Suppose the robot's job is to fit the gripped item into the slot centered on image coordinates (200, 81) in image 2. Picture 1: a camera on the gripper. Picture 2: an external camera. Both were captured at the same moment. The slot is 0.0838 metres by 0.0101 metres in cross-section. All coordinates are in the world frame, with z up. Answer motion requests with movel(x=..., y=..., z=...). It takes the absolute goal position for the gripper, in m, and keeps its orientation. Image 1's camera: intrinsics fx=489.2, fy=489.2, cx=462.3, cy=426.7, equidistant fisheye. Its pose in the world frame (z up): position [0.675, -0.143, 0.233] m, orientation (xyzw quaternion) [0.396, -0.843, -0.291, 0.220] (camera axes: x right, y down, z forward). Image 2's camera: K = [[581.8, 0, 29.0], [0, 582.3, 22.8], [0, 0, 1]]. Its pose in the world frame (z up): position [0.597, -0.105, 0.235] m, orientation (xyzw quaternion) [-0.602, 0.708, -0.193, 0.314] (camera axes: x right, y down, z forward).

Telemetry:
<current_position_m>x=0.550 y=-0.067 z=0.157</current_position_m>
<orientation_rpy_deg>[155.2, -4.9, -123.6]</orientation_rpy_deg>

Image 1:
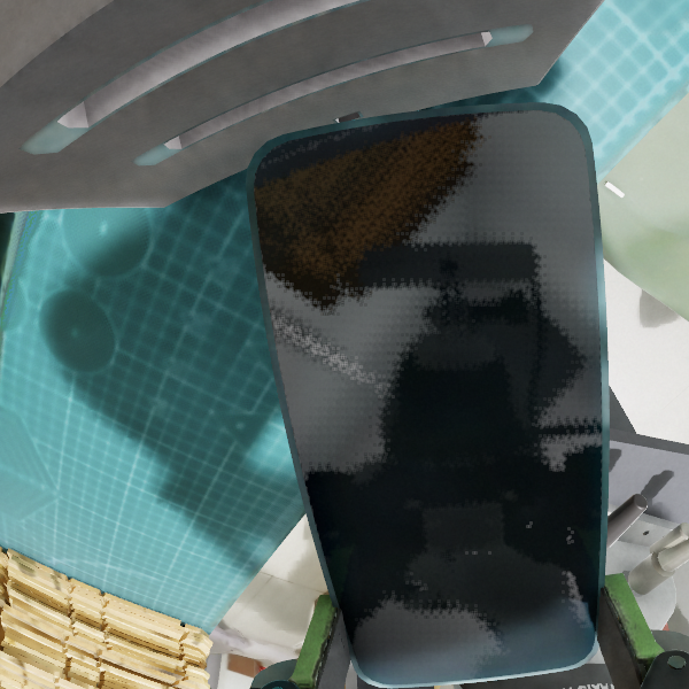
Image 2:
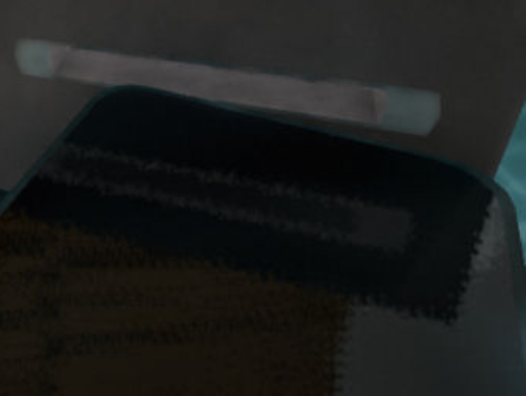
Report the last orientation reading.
[155.2, -4.9, -123.6]
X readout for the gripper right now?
0.550 m
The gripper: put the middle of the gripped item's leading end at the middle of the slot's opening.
movel(x=0.570, y=-0.055, z=0.152)
